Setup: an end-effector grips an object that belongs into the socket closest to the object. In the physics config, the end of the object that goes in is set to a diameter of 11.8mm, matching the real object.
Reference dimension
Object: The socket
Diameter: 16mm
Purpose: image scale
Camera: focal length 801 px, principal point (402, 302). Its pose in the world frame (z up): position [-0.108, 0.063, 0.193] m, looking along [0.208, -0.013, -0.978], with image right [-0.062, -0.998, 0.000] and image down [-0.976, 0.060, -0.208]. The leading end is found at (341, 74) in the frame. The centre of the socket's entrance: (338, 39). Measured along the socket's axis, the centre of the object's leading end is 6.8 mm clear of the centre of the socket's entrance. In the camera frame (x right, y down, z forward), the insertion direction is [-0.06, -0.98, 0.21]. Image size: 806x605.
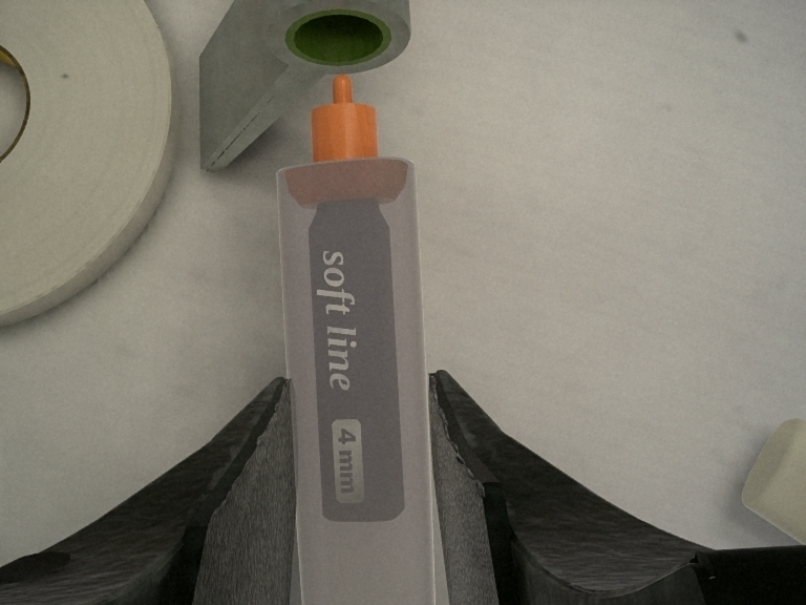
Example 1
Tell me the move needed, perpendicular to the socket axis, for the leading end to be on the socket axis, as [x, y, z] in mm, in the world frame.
[0.0, 0.2, 0.4]
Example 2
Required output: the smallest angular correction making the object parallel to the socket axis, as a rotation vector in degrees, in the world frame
[0, 10, 0]
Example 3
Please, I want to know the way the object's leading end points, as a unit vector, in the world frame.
[0.98, -0.01, 0.18]
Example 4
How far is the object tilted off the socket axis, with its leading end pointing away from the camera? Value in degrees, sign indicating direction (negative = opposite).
-10
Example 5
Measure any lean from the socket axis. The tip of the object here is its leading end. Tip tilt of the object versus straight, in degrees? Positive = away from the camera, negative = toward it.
-10°
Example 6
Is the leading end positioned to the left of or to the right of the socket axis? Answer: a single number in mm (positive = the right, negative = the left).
0
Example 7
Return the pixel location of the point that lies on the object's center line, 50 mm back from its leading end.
(356, 353)
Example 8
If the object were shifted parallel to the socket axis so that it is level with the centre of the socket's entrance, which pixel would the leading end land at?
(339, 40)
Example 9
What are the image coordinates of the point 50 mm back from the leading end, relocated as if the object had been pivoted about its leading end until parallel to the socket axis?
(355, 350)
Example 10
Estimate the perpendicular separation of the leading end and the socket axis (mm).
0 mm
